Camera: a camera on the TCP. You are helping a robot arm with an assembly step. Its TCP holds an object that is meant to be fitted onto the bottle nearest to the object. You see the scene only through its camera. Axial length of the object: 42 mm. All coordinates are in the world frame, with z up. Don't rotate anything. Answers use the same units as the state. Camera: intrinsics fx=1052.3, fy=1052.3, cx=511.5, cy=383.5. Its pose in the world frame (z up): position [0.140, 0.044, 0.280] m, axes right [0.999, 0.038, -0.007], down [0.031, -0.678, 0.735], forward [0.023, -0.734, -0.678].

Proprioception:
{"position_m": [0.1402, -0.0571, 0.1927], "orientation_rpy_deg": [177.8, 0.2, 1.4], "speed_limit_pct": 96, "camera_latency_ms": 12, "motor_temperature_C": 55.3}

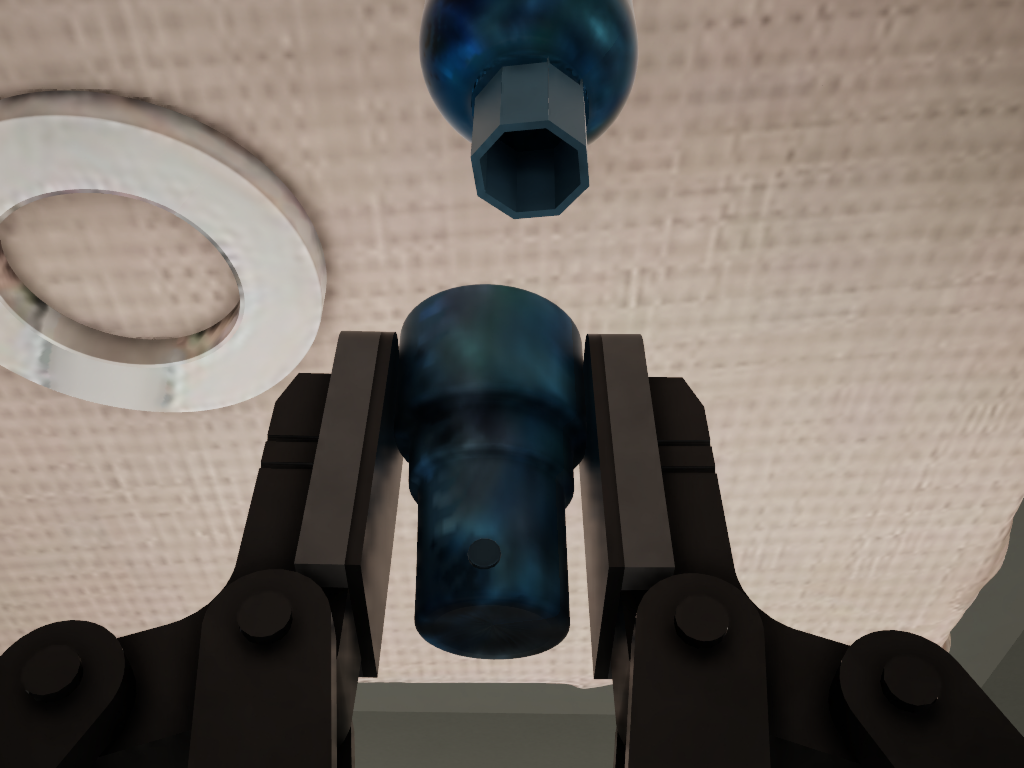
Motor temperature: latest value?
55.3 C
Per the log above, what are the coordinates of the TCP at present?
[0.1402, -0.0571, 0.1927]
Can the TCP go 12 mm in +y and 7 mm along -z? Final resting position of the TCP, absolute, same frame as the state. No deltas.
[0.1402, -0.0451, 0.1857]
